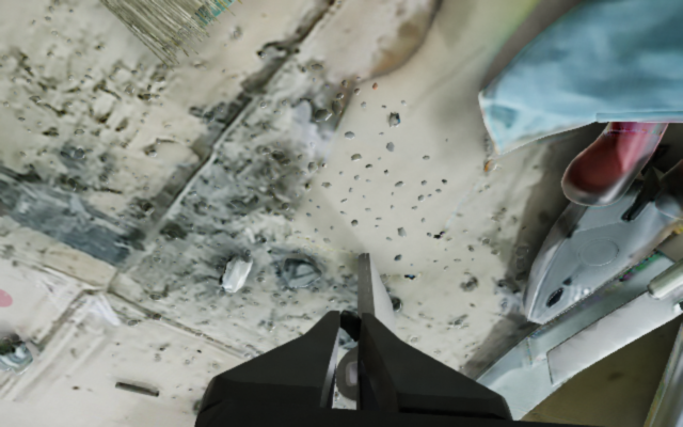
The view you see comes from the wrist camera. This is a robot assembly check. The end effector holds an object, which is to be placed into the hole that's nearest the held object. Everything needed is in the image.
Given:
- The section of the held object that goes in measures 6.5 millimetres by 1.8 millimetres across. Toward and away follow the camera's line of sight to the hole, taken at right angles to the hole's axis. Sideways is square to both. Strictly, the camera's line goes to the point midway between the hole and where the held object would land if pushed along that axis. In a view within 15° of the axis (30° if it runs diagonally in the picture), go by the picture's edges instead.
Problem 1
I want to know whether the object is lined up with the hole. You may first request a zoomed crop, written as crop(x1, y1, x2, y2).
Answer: crop(300, 300, 410, 410)
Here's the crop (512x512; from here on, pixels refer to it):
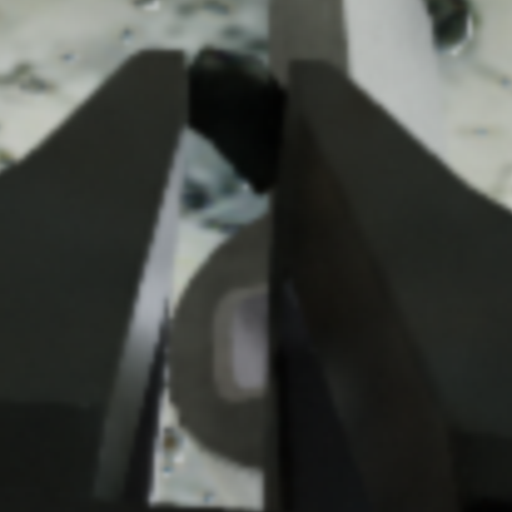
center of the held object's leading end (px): [274, 186]
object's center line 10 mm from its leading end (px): [215, 81]
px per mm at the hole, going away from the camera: 12.5
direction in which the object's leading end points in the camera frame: [0.37, 0.73, 0.58]
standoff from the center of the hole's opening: 14 mm
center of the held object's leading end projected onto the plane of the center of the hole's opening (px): [342, 314]
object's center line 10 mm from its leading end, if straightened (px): [221, 85]
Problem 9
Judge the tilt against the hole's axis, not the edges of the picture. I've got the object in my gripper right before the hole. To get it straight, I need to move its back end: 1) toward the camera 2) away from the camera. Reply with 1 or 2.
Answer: 1
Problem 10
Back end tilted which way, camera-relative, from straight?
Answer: Away from the camera.
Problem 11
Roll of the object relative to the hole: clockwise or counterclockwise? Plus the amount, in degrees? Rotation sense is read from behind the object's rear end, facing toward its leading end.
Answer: clockwise, 3°
